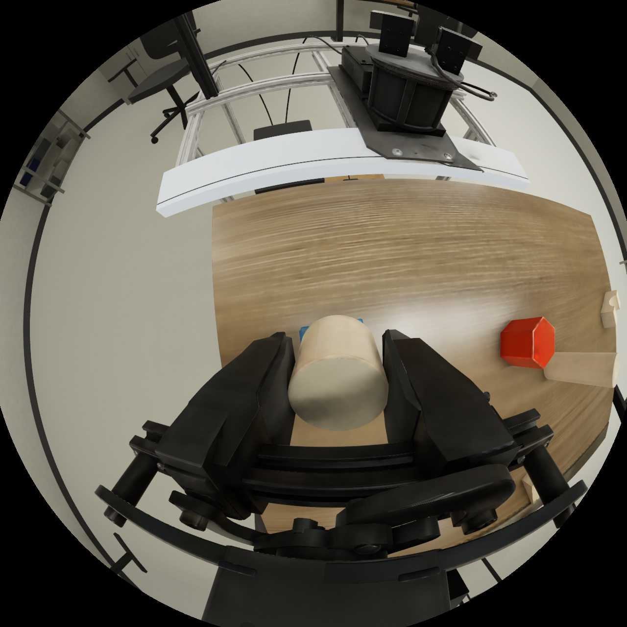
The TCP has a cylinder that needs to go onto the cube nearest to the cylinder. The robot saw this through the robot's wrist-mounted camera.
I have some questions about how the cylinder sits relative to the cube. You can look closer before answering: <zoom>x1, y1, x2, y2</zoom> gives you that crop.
<zoom>240, 260, 400, 420</zoom>
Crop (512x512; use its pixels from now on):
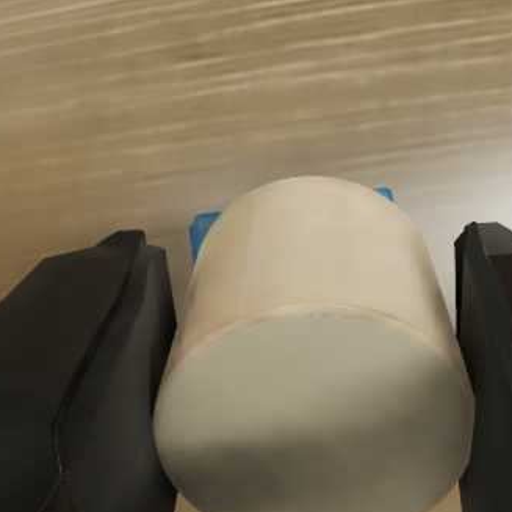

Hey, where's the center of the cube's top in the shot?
(305, 299)

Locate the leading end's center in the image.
(314, 286)

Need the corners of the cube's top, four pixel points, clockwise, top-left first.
(189, 212), (392, 185), (417, 381), (215, 409)

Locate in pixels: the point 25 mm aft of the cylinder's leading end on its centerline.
(313, 418)

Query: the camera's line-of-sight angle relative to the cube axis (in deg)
6°

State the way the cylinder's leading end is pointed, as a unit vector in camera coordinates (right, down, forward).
[0.10, -0.35, 0.93]

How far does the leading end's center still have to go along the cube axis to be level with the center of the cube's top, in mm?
Hard to tell from nearly end-on: roughly 4 to 15 mm. A look from the side would settle it.

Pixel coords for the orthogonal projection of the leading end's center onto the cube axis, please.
(310, 307)

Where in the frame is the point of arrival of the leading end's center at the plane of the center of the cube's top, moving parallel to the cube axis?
(308, 280)

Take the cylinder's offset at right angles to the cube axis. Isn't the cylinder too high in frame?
Yes

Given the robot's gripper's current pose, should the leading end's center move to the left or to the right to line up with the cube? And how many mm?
0 mm

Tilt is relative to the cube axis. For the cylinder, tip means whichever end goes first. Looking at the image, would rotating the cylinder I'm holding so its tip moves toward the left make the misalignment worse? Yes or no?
No

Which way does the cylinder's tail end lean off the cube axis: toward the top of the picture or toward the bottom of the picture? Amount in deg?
down, 26°
